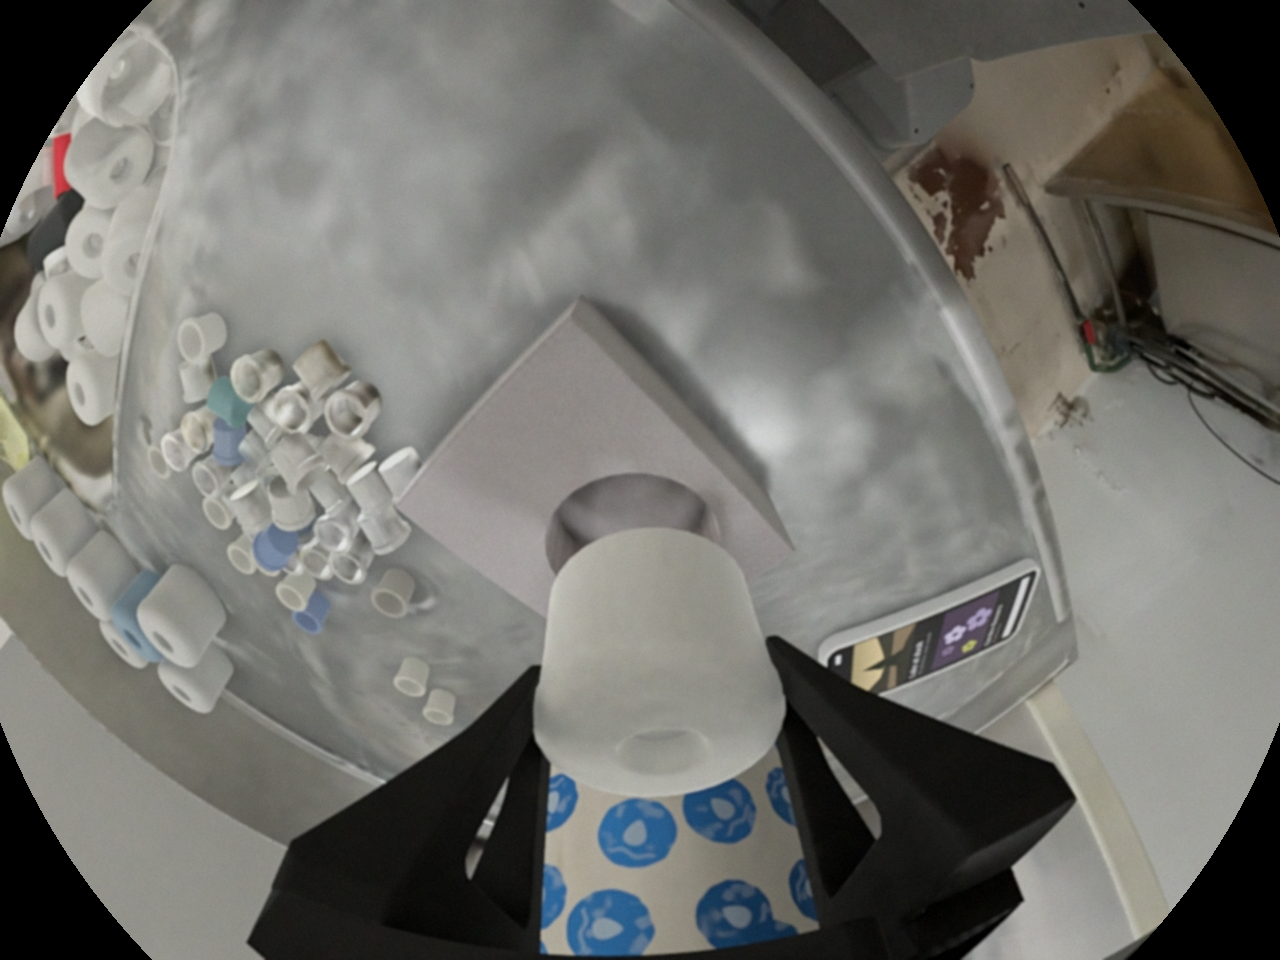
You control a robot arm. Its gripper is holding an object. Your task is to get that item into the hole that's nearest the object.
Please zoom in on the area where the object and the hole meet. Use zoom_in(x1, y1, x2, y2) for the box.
zoom_in(370, 320, 870, 820)
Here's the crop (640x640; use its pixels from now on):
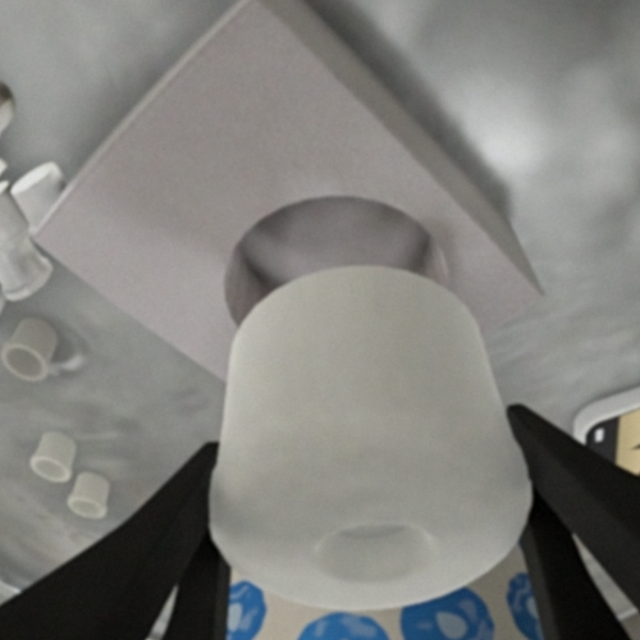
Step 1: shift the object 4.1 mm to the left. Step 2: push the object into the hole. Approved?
No. Tilt the object's tail end 4 deg away from the viewer, pivoting on its leading end. Then make that move, and slide it straight in.
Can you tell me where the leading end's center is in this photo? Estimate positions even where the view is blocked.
[358, 371]
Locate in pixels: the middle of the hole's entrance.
[336, 293]
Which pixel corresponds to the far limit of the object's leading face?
[361, 452]
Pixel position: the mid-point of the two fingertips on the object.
[365, 449]
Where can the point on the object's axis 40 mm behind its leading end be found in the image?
[371, 519]
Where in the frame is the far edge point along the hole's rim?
[341, 371]
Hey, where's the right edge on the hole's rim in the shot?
[448, 286]
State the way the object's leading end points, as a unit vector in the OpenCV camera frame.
[-0.04, -0.45, 0.89]
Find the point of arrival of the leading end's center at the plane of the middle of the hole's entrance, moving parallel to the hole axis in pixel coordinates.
[352, 292]
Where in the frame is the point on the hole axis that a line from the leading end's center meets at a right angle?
[339, 373]
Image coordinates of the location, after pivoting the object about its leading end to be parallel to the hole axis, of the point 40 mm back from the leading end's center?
[369, 526]
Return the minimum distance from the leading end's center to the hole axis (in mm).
4.1 mm
